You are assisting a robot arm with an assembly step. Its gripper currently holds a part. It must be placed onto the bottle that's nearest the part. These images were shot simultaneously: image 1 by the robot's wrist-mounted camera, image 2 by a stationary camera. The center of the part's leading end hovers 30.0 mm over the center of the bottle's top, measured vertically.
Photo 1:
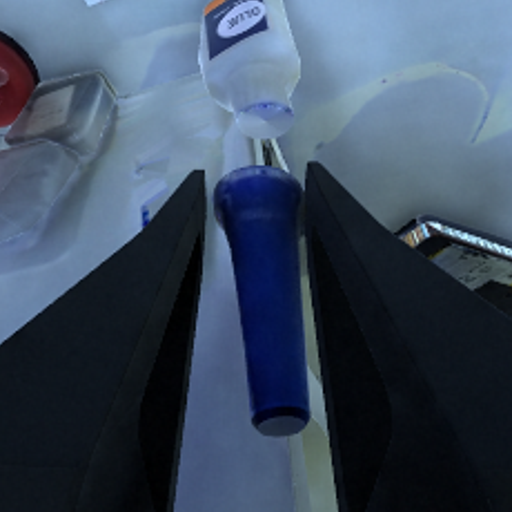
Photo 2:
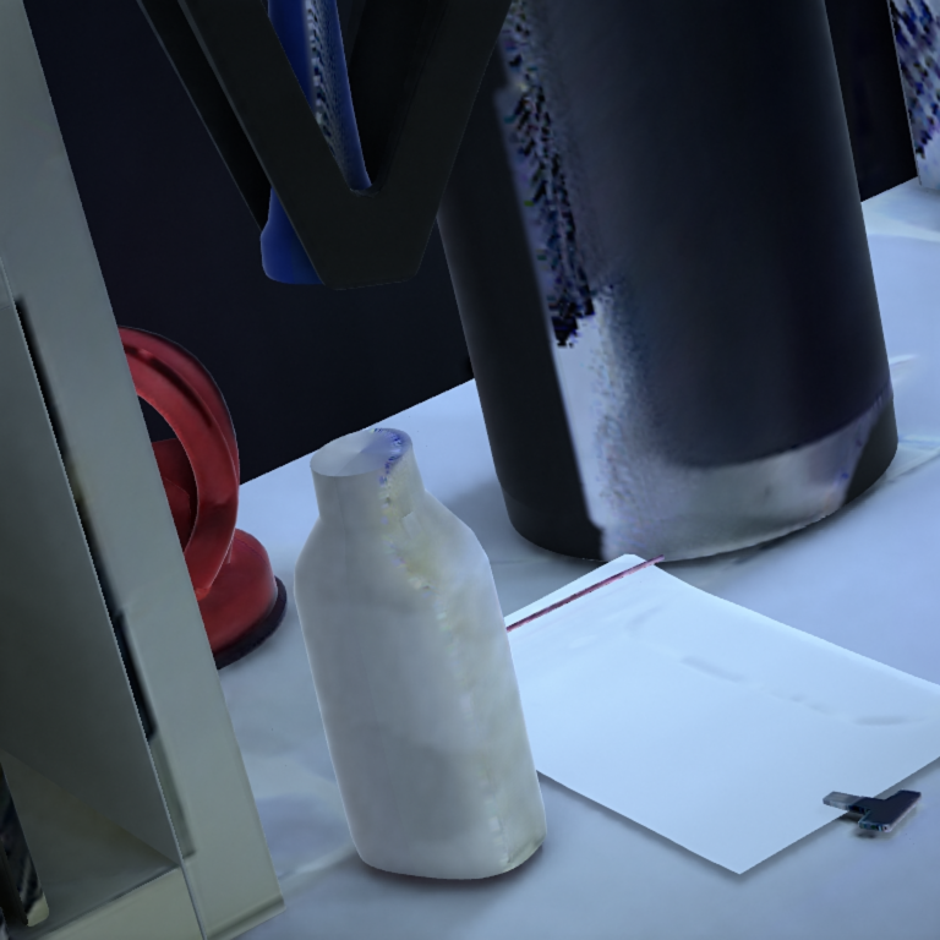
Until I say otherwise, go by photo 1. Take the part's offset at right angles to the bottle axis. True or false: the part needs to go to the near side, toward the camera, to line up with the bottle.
False

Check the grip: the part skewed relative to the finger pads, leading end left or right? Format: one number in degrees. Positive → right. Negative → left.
-4

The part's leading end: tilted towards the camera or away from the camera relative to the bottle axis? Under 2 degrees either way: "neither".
away

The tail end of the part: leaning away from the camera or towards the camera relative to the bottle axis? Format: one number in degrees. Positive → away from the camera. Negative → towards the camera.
-6

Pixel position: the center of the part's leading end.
[257, 195]

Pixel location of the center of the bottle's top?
[265, 121]

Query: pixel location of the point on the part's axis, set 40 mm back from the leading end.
[277, 368]

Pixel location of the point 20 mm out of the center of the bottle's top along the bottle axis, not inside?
[273, 172]

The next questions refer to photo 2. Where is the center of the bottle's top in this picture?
[360, 450]

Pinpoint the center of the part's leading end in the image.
[331, 262]

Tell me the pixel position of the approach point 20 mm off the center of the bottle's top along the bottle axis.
[330, 336]

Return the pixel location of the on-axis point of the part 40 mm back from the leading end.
[294, 15]

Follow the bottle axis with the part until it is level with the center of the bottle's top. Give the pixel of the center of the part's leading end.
[376, 433]

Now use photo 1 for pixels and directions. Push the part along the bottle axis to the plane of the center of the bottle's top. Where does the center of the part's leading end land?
[248, 112]
